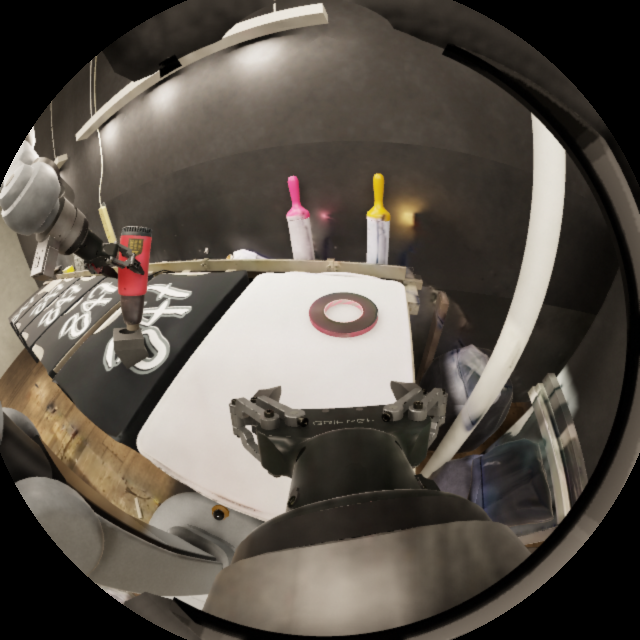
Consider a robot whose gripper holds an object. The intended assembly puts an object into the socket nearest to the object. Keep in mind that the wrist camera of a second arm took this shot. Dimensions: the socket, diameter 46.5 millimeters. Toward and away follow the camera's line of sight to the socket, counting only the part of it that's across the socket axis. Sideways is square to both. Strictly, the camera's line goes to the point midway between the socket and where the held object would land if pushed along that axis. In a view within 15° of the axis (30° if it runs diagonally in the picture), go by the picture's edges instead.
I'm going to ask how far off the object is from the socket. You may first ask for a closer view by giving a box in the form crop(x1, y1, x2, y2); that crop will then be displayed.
crop(80, 250, 180, 350)
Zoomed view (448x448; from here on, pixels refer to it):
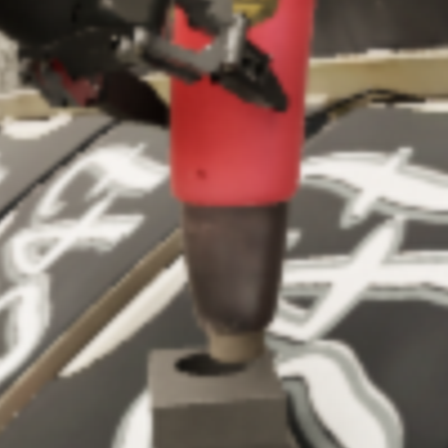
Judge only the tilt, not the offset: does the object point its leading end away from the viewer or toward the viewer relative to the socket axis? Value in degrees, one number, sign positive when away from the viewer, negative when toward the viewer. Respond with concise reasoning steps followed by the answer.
If it were straight, the object would be seen about 75° from end-on
It's seen about 74° from end-on
Its rear end leans 75 - 74 = 1° toward the viewer, so its leading end points away from the viewer
=> +1
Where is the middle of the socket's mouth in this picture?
(215, 363)
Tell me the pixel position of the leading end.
(238, 353)
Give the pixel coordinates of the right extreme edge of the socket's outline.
(256, 361)
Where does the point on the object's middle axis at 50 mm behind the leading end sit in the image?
(234, 257)
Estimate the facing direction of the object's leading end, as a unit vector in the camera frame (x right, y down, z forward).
[-0.15, 0.97, 0.20]
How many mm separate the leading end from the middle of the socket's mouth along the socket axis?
3.9 mm
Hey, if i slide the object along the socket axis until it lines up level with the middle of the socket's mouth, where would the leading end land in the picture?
(238, 360)
